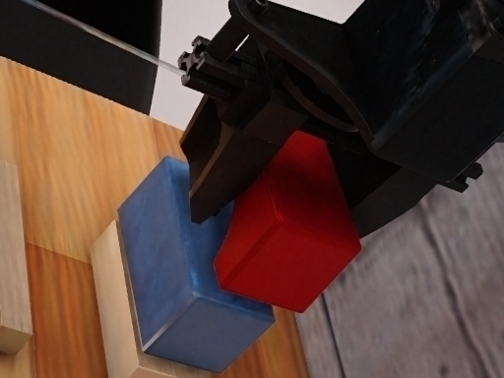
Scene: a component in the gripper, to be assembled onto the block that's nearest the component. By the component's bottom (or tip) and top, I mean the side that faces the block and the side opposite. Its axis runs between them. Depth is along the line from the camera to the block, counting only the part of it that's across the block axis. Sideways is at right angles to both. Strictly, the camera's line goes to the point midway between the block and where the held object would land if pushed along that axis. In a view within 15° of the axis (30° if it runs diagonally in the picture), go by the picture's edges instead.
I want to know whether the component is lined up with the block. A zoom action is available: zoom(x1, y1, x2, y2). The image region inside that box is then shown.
zoom(40, 68, 350, 378)
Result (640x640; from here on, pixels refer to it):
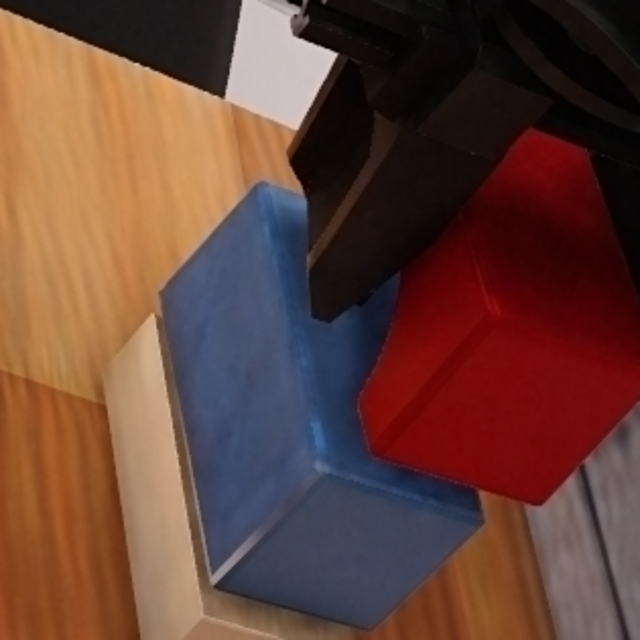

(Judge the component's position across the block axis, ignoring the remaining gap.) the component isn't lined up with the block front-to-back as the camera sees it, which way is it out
forward, toward the camera
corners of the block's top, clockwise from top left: [256, 171], [418, 231], [496, 527], [321, 472]

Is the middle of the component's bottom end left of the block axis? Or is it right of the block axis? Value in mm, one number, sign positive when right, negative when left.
2.5
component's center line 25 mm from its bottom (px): [512, 211]
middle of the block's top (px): [373, 344]
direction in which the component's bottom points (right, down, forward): [-0.57, 0.66, 0.50]
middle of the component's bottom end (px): [411, 327]

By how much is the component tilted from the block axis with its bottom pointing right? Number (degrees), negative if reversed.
1
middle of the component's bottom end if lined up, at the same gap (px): [405, 308]
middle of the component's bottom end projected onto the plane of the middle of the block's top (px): [378, 363]
